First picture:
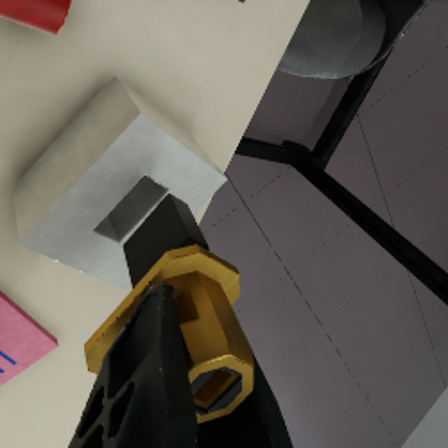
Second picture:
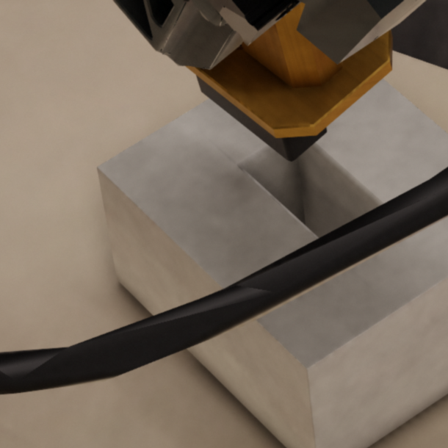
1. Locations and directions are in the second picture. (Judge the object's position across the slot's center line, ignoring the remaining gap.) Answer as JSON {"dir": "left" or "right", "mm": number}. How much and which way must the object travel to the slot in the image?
{"dir": "right", "mm": 8.0}

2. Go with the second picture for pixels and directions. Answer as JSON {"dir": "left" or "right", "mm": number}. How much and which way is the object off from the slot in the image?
{"dir": "left", "mm": 8.0}

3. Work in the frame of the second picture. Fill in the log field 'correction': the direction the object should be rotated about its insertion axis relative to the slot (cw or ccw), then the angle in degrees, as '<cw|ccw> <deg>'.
cw 4

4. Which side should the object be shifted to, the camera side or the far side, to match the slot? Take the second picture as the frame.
The camera side, 3.9 mm.

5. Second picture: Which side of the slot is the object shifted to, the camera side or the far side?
The far side, 3.9 mm.

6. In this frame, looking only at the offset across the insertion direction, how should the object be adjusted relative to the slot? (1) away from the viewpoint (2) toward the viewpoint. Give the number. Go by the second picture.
2

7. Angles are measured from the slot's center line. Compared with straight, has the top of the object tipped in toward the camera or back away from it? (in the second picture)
It has tipped 7 degrees in toward the camera.

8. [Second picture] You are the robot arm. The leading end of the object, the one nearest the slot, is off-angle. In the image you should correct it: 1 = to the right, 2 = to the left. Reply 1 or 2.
2
